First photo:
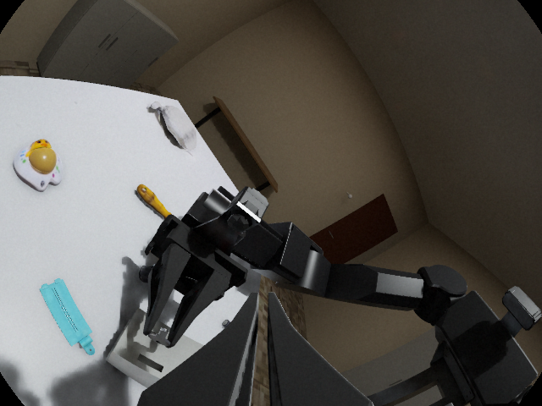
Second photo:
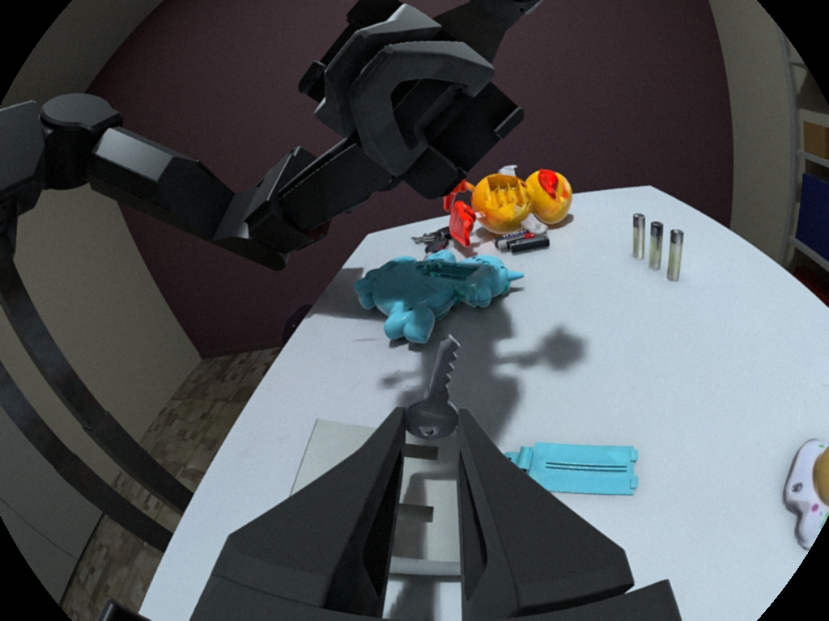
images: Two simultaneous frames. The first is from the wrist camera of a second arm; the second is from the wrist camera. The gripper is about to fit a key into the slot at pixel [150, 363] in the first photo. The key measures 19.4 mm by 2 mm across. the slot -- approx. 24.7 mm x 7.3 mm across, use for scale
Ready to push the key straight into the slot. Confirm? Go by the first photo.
No. Tilt the key's rear end 5.3° right and 14.1° toward the top of the picture, pivoting on its leading end. Twist it 2.0° clockwise, as seen from its rear end. Shift the key 5.5 mm right and 9.9 mm toward the bottom of the picture. Then slide it straight in.
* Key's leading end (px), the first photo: [157, 341]
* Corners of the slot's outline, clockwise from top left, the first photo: [139, 353], [163, 366], [161, 372], [137, 359]
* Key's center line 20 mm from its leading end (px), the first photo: [161, 336]
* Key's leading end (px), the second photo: [425, 437]
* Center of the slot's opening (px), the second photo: [411, 450]
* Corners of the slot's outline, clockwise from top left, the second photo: [385, 440], [438, 446], [437, 460], [382, 454]
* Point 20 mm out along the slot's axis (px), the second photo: [412, 427]
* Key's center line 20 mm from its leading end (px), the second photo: [436, 395]
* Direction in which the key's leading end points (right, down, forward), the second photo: [-0.16, 0.91, 0.37]
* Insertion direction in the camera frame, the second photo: [-0.04, 0.81, 0.58]
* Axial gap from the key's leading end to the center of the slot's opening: 29.1 mm
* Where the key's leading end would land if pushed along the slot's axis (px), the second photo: [420, 471]
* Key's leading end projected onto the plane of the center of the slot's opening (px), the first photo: [148, 352]
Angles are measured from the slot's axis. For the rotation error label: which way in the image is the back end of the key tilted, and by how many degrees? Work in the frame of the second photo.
Right, 5.7°
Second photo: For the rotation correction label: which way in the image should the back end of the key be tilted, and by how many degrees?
Left, 5.7°
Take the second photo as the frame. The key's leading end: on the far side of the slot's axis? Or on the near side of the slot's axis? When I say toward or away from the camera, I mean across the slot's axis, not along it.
Near side
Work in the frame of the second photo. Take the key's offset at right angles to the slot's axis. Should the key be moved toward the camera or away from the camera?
away from the camera
